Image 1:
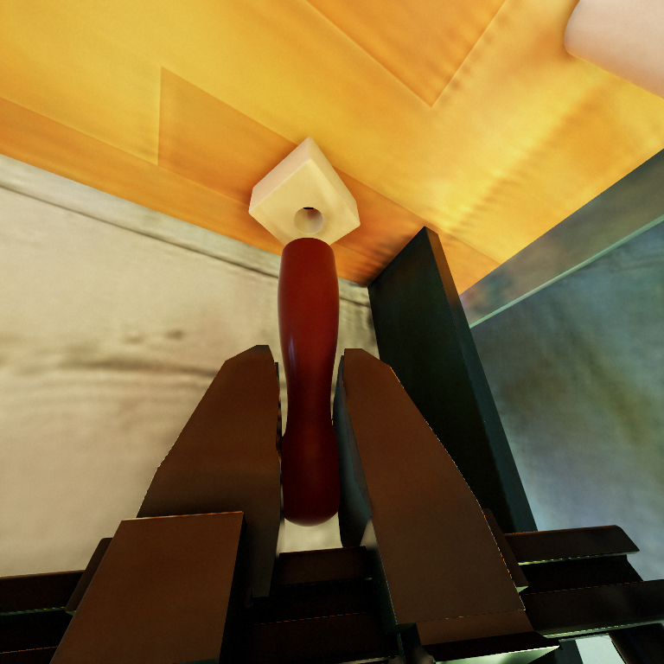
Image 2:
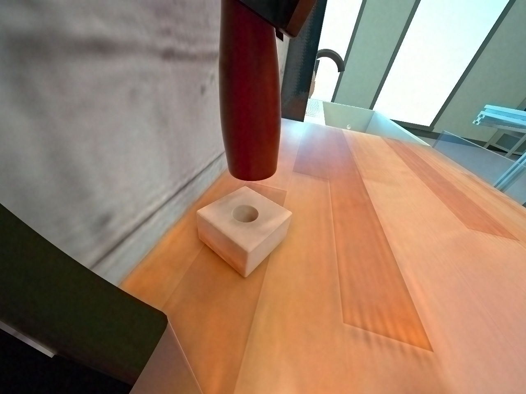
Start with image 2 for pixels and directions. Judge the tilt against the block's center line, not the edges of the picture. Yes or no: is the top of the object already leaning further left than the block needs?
yes
